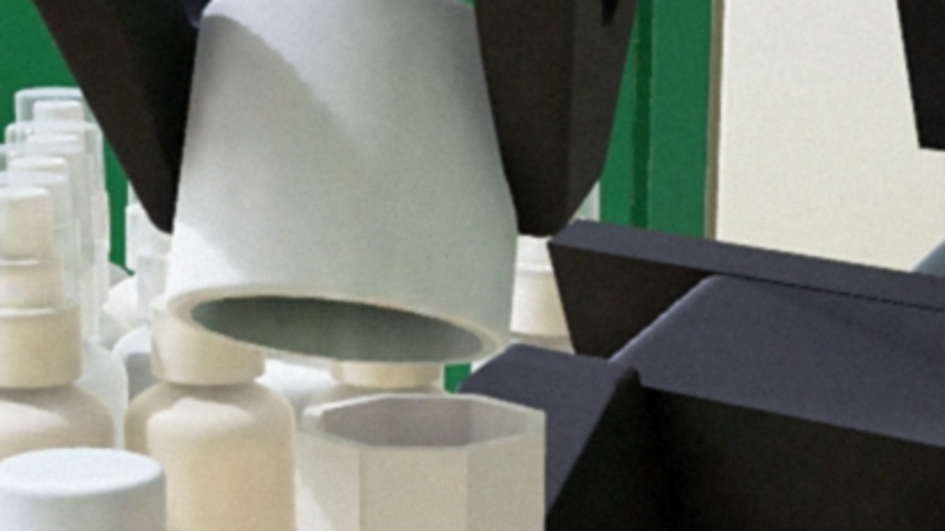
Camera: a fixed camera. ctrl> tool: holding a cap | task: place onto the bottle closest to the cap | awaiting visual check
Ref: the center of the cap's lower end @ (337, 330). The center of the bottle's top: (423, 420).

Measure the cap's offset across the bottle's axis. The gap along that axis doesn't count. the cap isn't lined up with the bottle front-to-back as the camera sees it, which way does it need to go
back, away from the camera
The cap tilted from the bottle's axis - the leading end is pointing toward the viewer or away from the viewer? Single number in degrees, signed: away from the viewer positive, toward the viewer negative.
-23
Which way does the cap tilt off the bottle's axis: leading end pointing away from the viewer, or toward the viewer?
toward
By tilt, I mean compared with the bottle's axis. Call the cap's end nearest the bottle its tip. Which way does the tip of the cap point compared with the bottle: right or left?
Left
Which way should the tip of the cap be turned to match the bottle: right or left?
Right
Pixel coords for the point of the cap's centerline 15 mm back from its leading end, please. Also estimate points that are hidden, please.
(358, 132)
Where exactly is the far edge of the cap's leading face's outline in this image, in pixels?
(334, 362)
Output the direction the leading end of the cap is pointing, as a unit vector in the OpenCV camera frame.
[-0.08, 0.99, -0.13]
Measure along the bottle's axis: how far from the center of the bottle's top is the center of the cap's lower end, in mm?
8.2 mm
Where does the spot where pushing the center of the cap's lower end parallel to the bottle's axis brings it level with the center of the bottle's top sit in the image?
(338, 440)
